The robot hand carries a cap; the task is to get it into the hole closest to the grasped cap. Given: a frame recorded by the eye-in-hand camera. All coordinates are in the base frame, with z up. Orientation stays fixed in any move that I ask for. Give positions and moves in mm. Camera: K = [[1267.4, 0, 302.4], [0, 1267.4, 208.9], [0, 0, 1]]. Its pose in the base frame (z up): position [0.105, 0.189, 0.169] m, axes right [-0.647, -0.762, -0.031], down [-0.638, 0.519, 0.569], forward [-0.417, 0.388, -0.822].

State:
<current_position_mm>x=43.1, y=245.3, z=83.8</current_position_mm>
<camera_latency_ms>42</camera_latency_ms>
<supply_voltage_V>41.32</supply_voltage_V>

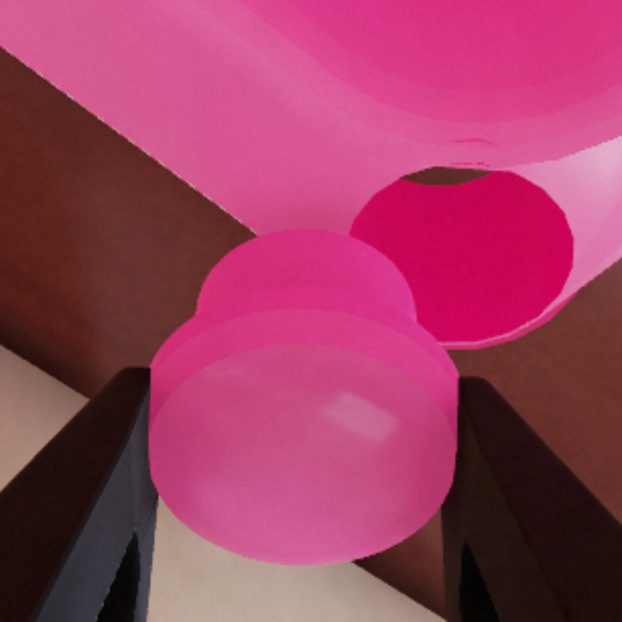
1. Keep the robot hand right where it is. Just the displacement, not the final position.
x=0.0, y=0.0, z=0.0

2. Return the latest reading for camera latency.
42 ms

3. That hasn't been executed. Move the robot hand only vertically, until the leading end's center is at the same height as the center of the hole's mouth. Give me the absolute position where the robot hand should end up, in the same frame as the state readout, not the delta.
x=43.1, y=245.3, z=74.8
